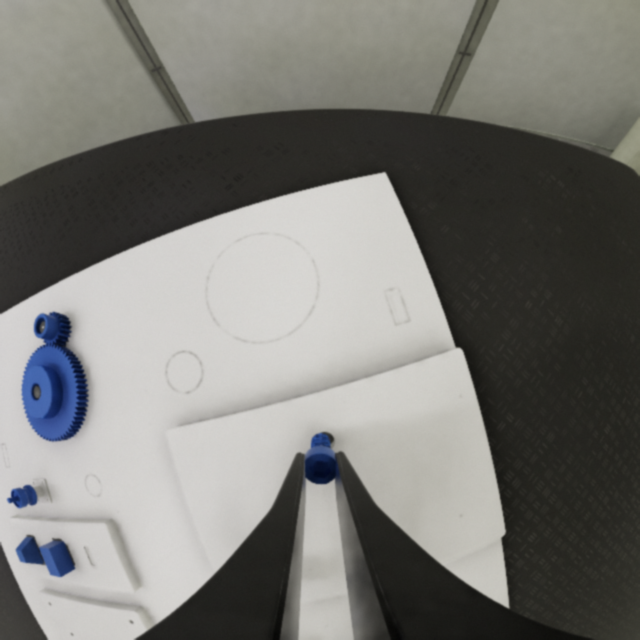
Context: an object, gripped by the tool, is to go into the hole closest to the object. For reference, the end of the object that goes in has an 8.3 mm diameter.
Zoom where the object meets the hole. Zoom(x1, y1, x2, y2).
zoom(270, 400, 370, 500)
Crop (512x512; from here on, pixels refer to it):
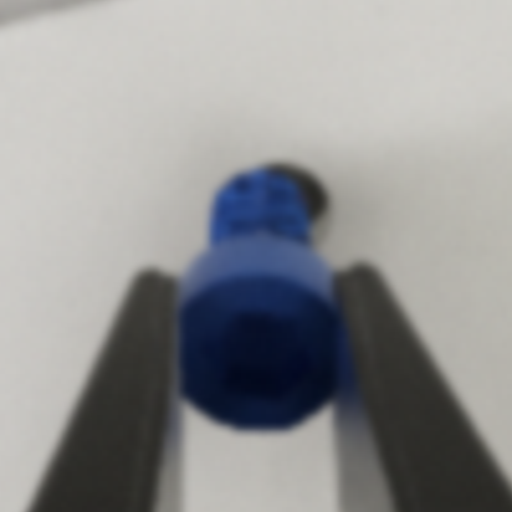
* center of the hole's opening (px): [279, 214]
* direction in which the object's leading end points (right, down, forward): [0.01, 0.00, 1.00]

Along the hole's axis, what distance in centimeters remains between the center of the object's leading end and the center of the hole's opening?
Can't tell exactly from nearly end-on: about 0.00 to 0.80 cm. A look from the side would help.
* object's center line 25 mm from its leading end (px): [255, 338]
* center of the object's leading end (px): [259, 212]
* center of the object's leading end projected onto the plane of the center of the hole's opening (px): [260, 204]

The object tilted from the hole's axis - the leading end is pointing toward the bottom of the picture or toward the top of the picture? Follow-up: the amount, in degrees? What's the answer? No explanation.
up, 12°

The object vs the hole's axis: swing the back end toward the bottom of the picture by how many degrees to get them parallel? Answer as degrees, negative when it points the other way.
-12
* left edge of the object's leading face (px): [210, 211]

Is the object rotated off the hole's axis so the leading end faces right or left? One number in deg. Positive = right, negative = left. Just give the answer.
-1
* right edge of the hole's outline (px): [331, 213]
